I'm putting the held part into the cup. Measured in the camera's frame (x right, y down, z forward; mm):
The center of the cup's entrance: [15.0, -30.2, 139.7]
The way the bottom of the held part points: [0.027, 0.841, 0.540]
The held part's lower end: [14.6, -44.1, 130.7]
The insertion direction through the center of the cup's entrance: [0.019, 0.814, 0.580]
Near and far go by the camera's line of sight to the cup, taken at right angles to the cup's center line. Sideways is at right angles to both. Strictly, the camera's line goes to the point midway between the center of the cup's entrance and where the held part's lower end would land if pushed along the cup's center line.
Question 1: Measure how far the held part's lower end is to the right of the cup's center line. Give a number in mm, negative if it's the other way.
-0.2

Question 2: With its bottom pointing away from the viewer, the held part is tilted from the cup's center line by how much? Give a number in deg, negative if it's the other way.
-3

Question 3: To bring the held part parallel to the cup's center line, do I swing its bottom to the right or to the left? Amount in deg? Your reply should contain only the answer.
1° left

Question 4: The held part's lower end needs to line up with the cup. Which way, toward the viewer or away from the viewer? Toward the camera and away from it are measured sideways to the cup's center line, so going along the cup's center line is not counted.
toward
